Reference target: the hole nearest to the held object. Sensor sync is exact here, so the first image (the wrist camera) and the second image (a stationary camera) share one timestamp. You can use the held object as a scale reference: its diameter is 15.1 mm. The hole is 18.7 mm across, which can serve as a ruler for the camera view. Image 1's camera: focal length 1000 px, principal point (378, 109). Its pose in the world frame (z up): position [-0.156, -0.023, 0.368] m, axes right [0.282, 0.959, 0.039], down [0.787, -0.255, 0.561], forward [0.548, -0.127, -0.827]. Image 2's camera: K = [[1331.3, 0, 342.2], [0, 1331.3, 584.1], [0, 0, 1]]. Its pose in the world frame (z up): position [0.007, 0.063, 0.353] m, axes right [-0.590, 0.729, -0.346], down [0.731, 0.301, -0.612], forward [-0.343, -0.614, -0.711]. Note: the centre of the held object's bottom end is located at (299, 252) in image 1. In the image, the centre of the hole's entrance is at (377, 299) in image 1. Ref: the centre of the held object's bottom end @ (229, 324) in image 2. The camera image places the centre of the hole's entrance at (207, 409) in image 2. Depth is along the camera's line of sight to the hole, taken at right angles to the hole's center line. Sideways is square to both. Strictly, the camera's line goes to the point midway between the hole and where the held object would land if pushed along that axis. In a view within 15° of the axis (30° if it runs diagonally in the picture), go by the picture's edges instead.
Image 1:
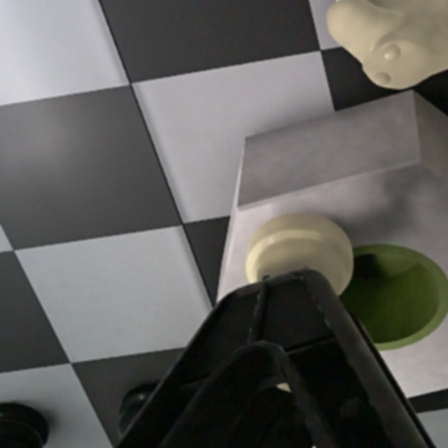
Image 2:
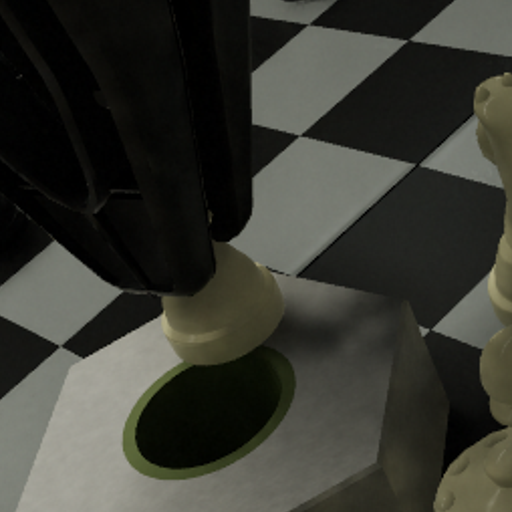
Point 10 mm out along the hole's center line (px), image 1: (380, 350)
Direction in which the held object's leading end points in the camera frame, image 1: [-0.04, -0.56, 0.83]
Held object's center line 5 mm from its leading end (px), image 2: (212, 293)
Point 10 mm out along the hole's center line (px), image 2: (170, 346)
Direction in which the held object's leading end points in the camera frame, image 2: [0.34, 0.62, 0.71]
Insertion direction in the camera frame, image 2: [0.35, 0.61, 0.71]
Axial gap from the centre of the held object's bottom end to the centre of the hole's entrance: 0.0 mm
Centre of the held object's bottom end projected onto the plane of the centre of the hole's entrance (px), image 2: (229, 324)
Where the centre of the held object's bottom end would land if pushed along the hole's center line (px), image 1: (299, 252)
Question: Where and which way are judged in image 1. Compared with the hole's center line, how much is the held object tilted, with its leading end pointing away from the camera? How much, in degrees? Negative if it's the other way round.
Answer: 0
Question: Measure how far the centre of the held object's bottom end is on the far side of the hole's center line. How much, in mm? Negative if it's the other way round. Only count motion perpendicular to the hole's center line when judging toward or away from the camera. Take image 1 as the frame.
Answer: -9.8
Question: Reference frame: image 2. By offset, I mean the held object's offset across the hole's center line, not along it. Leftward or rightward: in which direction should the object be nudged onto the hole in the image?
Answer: Leftward
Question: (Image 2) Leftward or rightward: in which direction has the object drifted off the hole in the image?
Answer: Rightward
